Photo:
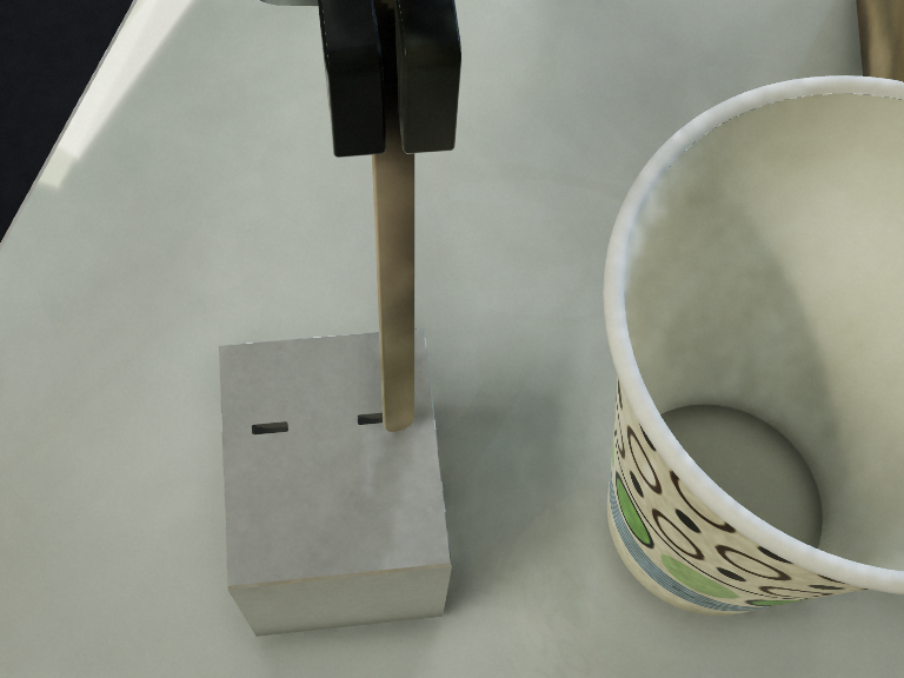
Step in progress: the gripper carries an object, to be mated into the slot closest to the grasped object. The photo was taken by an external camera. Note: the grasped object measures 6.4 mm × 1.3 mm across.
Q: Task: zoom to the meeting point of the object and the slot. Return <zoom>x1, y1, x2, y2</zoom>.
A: <zoom>310, 310, 470, 470</zoom>
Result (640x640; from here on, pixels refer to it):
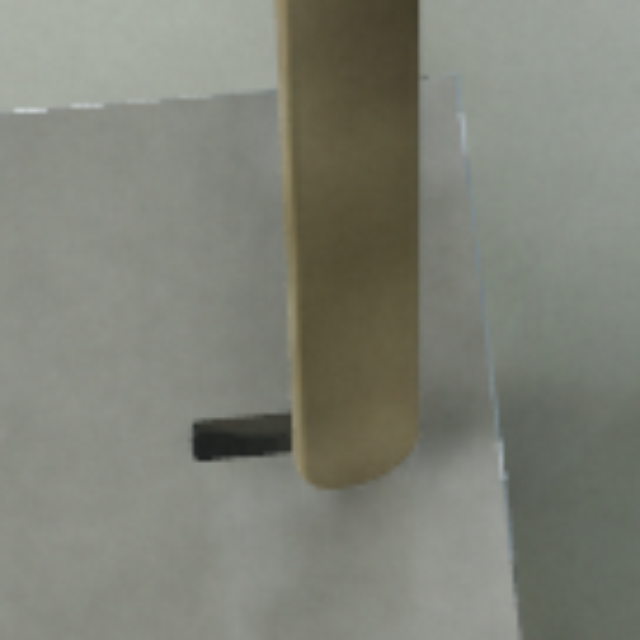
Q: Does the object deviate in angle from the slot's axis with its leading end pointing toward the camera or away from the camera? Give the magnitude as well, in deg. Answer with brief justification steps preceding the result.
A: Leading end at x=357, y=475
30 mm back along its center line: x=350, y=134
If it were straight, that would be at x=358, y=245
The difference has a component of 115.7 px away from the camera
At about 20.52 px/mm, that's 115.7 / 20.52 = 5.6 mm
Its tail end leans asin(5.6 / 30) = 11° that way, so its leading end points toward the camera
Answer: Toward, 11°
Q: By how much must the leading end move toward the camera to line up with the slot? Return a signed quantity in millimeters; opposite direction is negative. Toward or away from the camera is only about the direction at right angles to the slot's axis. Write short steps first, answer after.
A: Leading end at x=357, y=475, slot at x=263, y=435
Gap along the axis ≈ 0.6 mm
Pushed straight in, it lands at x=357, y=479
Its miss has a component of 46.9 px toward the camera
Scale that way ≈ 18.65 px/mm
Offset = 46.9 / 18.65 = 2.5 mm
Answer: -2.5
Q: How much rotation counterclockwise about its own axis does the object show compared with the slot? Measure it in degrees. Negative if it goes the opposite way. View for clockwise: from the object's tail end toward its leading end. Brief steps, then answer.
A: Across its leading end, its midline runs from x=306, y=491 to x=408, y=459
Matched to the slot, that would run from x=303, y=480 to x=411, y=470
So it's rolled about 14° counterclockwise
Answer: +14
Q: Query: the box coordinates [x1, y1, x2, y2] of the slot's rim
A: [189, 408, 337, 462]
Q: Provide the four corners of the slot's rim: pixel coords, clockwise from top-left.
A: x=189, y=421, x=333, y=408, x=337, y=448, x=193, y=462
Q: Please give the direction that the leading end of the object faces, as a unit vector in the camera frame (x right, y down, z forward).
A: [-0.03, 0.57, 0.82]
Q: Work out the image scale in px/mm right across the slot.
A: 19.8
